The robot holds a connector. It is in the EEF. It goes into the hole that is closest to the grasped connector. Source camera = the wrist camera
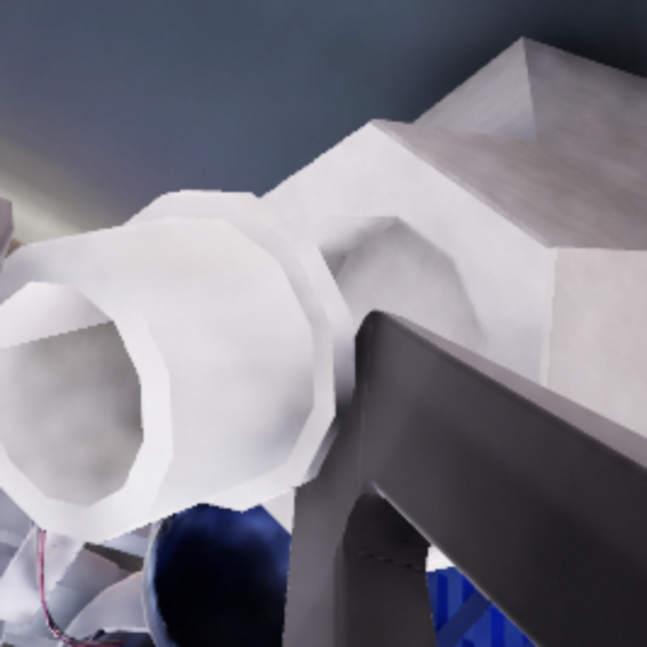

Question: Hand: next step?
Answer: Tilt the connector's rear end 10 degrees up in the image, pivoting on its leading end. Move the connector 1.2 mm down in the image and 2.9 mm away from the camera. Then push it straight in.

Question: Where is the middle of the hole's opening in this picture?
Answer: [355, 356]

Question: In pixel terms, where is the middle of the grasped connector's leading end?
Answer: [224, 346]

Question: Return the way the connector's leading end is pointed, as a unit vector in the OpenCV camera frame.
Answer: [0.72, -0.17, 0.67]

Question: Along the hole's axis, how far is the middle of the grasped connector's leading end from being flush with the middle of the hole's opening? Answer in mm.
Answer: 20.0 mm

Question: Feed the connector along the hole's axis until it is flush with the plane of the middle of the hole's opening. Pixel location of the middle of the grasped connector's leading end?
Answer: [383, 341]

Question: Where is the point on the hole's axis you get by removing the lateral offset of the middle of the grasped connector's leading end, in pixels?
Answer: [196, 363]

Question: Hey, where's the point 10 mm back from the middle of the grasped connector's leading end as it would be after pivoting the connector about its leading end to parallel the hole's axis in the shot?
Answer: [129, 349]

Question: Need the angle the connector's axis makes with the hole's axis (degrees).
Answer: 10
